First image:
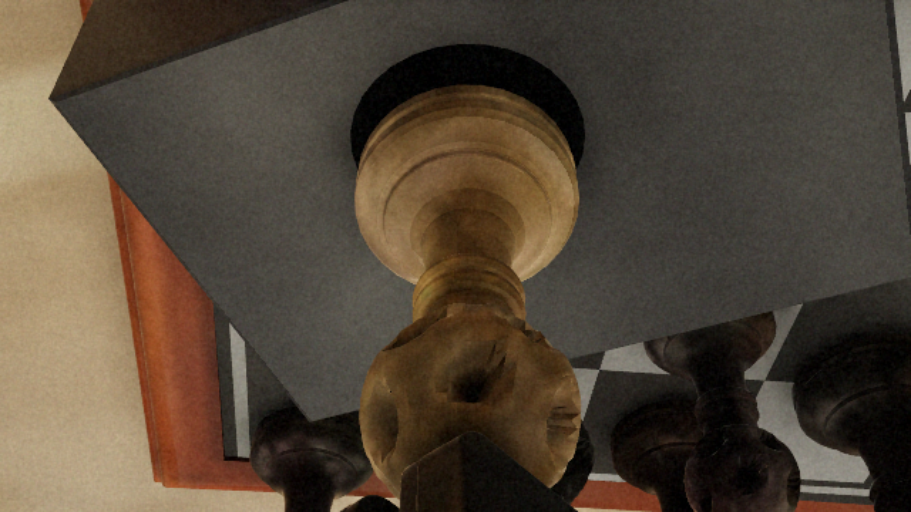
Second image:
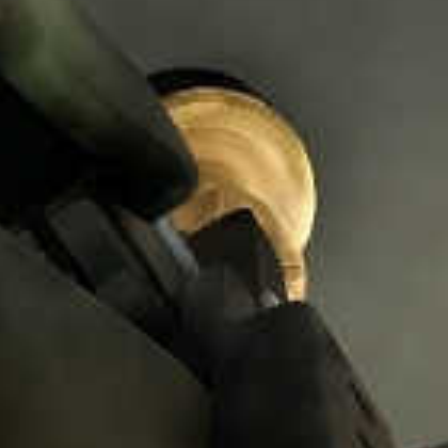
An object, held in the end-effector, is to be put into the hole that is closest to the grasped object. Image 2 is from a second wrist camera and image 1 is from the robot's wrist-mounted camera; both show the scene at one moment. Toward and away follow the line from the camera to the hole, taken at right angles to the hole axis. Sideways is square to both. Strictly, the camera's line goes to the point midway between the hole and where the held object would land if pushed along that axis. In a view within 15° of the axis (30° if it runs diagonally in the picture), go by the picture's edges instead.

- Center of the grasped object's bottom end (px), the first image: [466, 178]
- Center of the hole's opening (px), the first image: [467, 143]
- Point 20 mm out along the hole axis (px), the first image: [469, 249]
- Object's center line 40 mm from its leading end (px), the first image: [474, 391]
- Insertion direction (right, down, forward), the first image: [0.00, -0.70, 0.71]
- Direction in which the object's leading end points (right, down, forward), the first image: [-0.01, -0.59, 0.80]
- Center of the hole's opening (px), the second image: [184, 178]
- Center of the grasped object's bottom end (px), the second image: [207, 190]
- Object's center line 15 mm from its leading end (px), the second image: [208, 216]
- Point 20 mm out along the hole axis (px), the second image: [205, 218]
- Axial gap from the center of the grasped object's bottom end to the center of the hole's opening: 4 mm
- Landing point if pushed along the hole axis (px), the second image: [203, 182]
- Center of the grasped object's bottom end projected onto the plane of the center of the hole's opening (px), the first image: [466, 159]
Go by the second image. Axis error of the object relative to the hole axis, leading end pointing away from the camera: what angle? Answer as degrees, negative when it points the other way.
6
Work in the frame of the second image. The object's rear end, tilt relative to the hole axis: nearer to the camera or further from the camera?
Nearer
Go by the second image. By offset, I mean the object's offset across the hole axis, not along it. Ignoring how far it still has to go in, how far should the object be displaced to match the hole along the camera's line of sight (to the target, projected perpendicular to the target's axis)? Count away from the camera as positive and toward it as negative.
-2 mm
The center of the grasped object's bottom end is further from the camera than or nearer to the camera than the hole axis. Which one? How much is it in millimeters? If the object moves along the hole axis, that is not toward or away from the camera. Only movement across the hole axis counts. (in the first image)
Further, 3 mm
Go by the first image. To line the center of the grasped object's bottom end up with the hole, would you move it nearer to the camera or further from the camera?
Nearer
